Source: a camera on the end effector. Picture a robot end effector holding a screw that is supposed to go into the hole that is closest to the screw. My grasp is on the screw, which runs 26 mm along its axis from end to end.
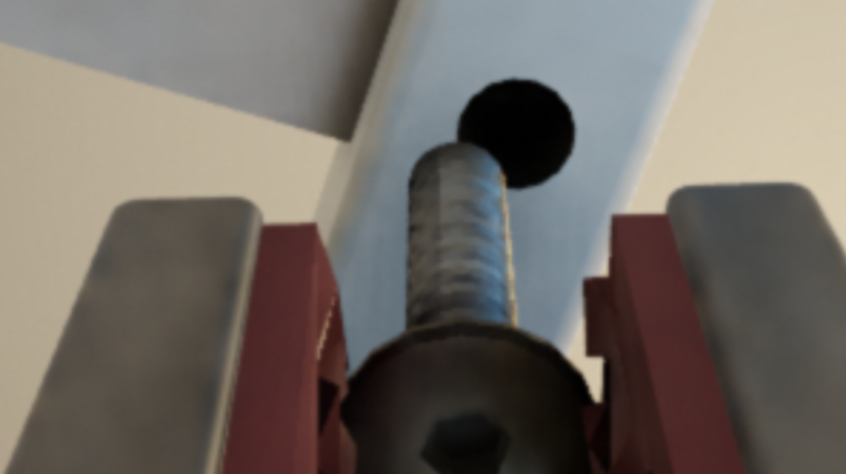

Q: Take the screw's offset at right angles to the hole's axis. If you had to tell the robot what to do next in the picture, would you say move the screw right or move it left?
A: I'd say move it right.

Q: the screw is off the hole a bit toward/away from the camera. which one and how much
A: toward, 1.2 mm
